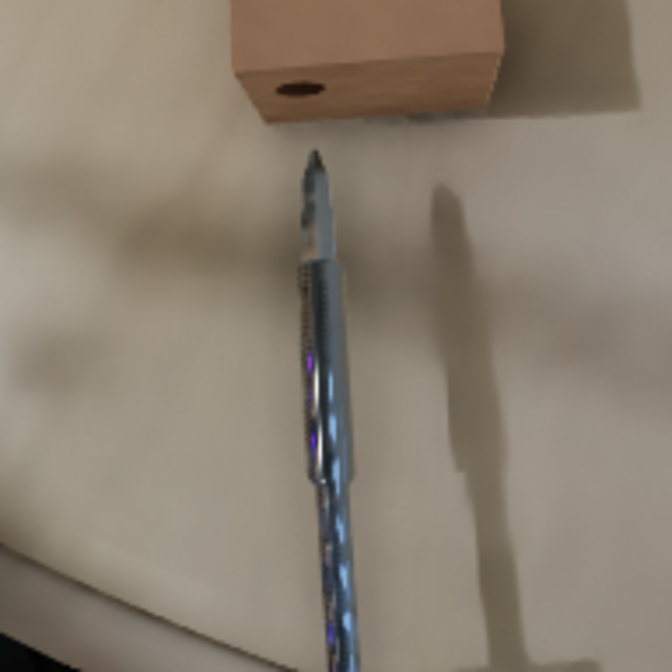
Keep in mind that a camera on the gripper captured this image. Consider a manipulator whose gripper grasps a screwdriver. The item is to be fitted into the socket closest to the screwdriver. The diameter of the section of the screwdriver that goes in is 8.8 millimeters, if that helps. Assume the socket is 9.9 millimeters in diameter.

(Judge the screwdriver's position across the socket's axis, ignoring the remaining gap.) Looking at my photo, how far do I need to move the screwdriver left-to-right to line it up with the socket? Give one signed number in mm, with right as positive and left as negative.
-2 mm
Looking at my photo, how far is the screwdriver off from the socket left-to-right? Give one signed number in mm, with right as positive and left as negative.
+2 mm
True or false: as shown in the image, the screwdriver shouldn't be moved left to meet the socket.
False
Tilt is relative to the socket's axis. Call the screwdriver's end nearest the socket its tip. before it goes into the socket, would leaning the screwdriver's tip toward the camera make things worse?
no
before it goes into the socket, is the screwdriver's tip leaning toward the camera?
no
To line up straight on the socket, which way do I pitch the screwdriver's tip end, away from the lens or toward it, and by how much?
Toward the lens, 5°
